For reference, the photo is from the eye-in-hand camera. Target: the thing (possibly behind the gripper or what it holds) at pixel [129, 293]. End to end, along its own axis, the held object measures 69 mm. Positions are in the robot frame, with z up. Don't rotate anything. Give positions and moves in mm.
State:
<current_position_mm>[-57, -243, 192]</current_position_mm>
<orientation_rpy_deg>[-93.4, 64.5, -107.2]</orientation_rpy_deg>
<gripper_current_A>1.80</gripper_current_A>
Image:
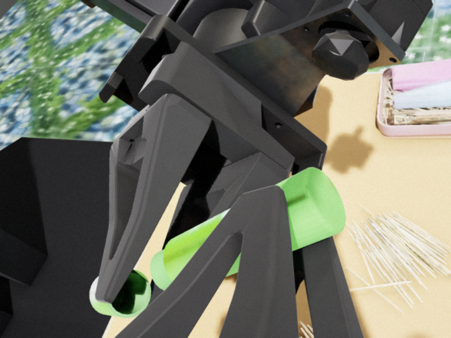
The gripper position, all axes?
[-57, -243, 192]
